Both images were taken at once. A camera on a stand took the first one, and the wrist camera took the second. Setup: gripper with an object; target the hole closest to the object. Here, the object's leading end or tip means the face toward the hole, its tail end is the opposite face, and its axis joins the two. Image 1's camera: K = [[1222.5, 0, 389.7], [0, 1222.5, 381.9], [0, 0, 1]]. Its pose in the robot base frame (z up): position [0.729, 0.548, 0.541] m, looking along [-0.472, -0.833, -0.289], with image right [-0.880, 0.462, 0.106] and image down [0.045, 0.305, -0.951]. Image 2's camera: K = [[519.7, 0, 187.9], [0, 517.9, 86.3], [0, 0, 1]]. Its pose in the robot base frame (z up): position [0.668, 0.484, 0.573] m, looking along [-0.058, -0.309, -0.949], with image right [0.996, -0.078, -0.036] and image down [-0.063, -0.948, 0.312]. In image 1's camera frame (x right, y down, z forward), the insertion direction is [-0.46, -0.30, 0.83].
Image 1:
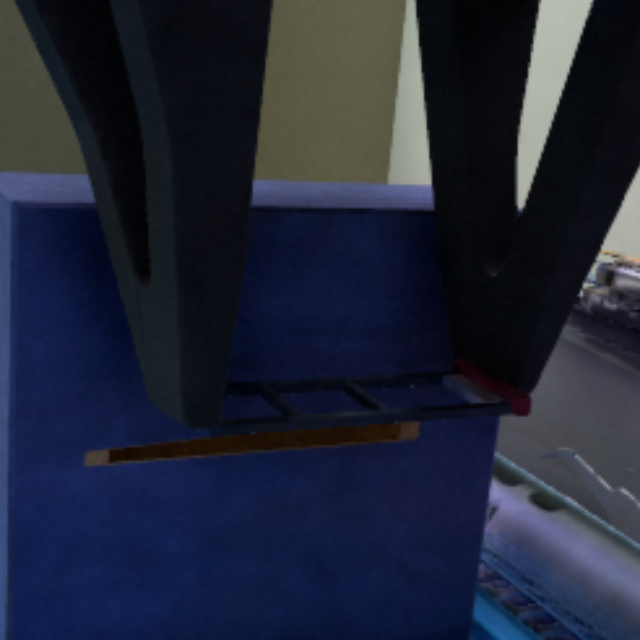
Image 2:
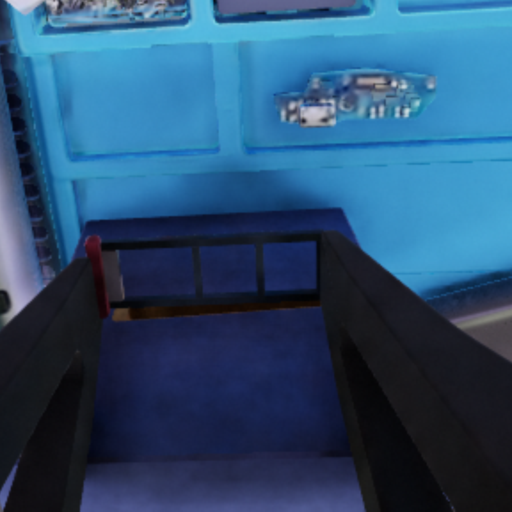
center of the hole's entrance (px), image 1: (263, 438)
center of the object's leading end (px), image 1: (325, 374)
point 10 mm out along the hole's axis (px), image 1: (293, 464)
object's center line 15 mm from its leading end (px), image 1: (379, 413)
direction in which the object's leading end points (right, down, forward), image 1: [-0.46, -0.31, 0.83]
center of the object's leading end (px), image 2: (209, 310)
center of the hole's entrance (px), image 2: (226, 309)
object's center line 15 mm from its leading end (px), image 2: (204, 239)
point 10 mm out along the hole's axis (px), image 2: (224, 269)
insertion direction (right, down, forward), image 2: [0.08, 0.95, 0.31]
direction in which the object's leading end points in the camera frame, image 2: [0.07, 0.95, 0.31]
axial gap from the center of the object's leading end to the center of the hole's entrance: 11 mm
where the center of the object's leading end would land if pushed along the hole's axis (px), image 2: (213, 357)
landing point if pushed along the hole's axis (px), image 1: (291, 350)
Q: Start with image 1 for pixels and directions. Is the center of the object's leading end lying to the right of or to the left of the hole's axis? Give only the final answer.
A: right
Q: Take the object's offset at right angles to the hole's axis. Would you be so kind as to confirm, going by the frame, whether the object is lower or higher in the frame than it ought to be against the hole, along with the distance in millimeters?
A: Higher, 12 mm
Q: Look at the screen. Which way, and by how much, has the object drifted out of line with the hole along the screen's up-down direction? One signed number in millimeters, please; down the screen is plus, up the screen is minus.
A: -12 mm
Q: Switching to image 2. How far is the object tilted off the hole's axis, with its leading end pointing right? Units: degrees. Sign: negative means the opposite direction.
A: -0.2
